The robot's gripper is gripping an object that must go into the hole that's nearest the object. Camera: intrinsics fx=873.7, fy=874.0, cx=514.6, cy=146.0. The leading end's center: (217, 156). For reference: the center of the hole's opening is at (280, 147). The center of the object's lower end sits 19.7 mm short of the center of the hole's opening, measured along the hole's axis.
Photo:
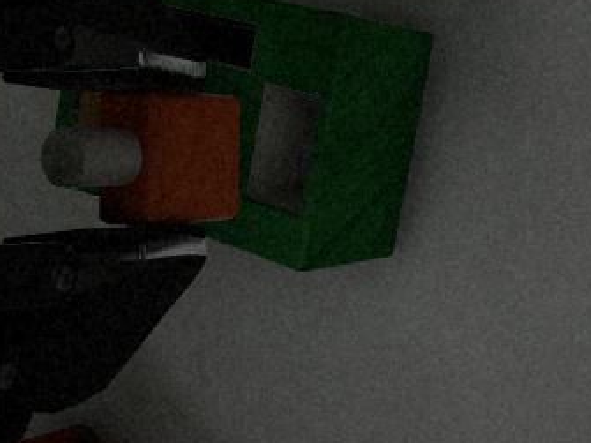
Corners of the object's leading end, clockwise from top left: (192, 99), (244, 98), (243, 216), (190, 213)
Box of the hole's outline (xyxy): [242, 81, 319, 215]
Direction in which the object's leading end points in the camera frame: [0.38, 0.01, 0.93]
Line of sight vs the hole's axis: 42.0°
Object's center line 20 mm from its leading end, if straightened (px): (132, 157)
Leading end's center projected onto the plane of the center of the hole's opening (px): (285, 156)
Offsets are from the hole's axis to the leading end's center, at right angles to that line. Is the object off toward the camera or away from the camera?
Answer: toward the camera
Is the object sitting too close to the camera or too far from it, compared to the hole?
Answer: Too close
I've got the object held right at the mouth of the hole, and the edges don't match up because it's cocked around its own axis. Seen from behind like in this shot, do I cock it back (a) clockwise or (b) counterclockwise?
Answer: a
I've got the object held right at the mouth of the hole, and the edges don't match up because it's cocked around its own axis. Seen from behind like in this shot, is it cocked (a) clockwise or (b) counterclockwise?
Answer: b
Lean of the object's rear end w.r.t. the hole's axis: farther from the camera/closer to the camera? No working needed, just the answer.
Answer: Closer
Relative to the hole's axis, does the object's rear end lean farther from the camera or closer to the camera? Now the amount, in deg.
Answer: 4.7° closer
